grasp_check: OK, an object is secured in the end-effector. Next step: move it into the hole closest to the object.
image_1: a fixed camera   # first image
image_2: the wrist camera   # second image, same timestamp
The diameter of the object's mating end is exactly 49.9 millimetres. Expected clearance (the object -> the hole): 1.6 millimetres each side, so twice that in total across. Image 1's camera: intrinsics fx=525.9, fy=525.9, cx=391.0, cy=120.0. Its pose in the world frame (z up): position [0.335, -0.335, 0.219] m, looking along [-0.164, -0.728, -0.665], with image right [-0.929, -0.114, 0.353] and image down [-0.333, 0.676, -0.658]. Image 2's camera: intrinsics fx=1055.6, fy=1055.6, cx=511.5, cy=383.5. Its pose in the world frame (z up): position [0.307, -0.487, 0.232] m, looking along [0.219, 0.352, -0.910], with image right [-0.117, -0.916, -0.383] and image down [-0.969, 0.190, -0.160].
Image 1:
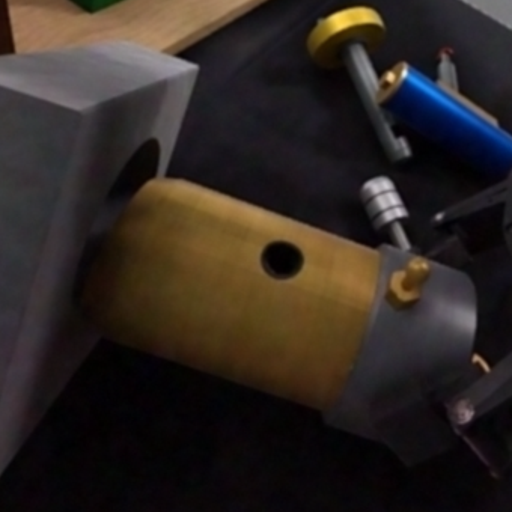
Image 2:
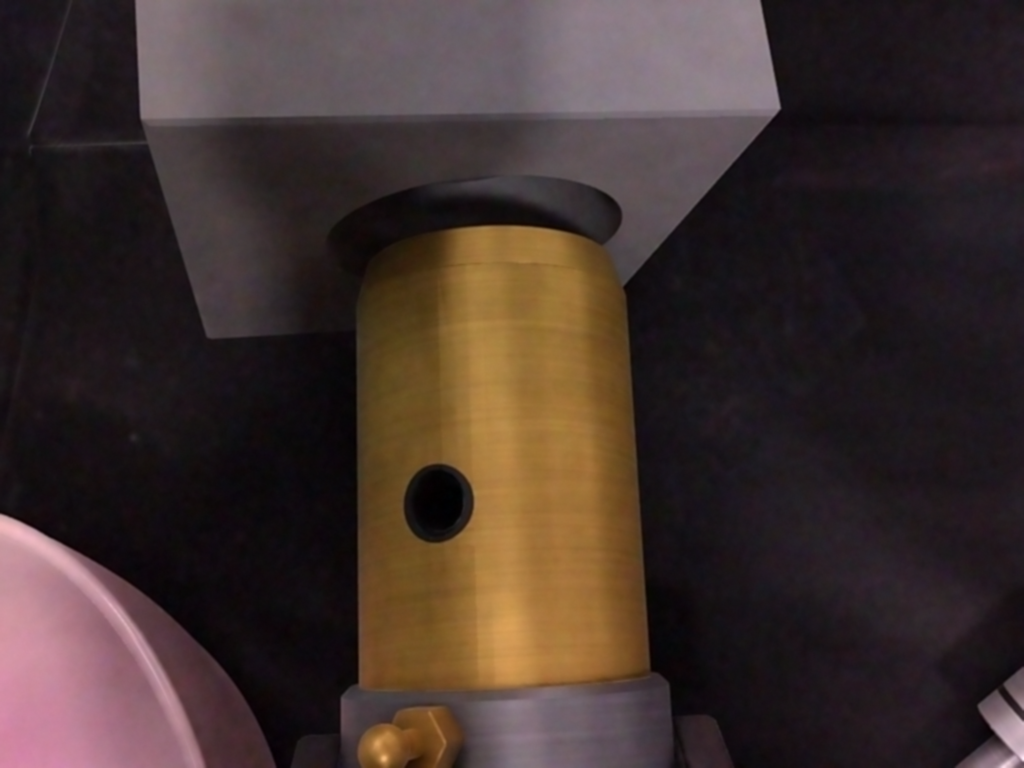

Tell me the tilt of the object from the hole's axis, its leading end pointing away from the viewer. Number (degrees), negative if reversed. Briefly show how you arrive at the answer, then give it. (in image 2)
If it were straight, the object would be seen about 71° from end-on
It's seen about 71° from end-on
Its rear end leans 71 - 71 = 0°
Final answer: 0
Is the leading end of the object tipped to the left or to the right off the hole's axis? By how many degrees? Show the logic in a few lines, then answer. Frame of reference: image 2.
Leading end at [490, 269]
50 mm back along its center line: [500, 536]
If it were straight, that would be at [521, 535]
The difference has a component of 22.0 px to the left
At about 5.62 px/mm, that's 22.0 / 5.62 = 3.9 mm
Its rear end leans asin(3.9 / 50) = 4° that way, so its leading end points to the right
Final answer: Right, 4°
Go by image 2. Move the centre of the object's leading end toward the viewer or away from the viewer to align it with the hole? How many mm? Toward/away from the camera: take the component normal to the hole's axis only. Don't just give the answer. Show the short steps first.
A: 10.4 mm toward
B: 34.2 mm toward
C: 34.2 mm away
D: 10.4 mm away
Image 2: leading end at [490, 269], hole at [474, 238]
Image 1: leading end at [126, 247], hole at [121, 221]
Let g be the gap along the axis, d the offset away from image 2's camera, and s the offset to the right in image 2
s ≈ 2.1 mm
In image 2 it looks 6.1 mm out along the axis: 0.94 g + 0.35 d = 6.1
In image 1 it looks 6.8 mm across the axis (down is positive): 0.78 d - 0.63 s = 6.8
Solving: g = 2.6 mm, d = 10.4 mm
Final answer: A
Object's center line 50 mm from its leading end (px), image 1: [279, 301]
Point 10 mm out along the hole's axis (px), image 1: [155, 231]
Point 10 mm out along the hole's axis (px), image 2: [481, 291]
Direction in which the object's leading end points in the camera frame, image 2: [-0.04, -0.98, 0.22]
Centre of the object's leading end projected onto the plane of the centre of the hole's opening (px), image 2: [488, 256]
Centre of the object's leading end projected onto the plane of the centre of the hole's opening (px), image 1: [117, 245]
